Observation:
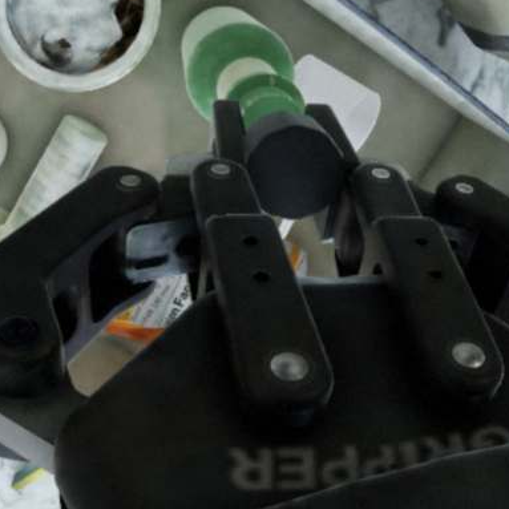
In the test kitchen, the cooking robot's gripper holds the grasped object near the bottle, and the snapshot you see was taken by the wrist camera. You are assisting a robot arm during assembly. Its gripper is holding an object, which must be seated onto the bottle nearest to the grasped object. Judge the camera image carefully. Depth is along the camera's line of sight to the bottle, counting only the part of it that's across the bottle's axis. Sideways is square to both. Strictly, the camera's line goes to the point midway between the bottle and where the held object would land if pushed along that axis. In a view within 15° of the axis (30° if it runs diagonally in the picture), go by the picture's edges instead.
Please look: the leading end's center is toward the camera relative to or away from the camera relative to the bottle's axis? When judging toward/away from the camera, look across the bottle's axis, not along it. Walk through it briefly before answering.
Leading end at x=284, y=154, bottle at x=272, y=128
Gap along the axis ≈ 37.2 mm
Pushed straight on, it lands at x=261, y=116
Its miss has a component of 16.4 px toward the camera
Scale that way ≈ 3.16 px/mm
Offset = 16.4 / 3.16 = 5.2 mm
=> Toward
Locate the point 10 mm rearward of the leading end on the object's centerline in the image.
x=291, y=168
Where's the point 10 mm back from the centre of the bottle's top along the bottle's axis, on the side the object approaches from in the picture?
x=278, y=138
